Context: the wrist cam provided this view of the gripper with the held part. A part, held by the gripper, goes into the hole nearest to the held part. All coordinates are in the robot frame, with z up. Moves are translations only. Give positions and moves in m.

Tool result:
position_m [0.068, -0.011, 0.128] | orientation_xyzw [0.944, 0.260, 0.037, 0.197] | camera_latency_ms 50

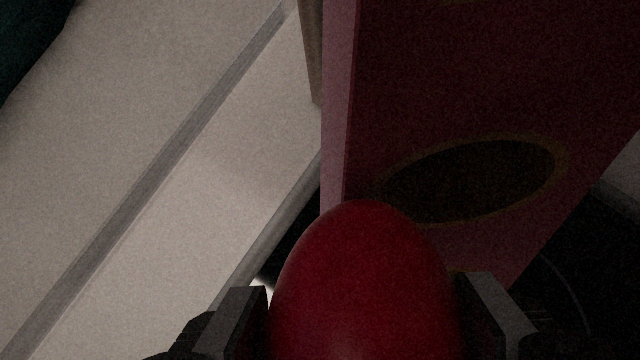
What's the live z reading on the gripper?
0.128
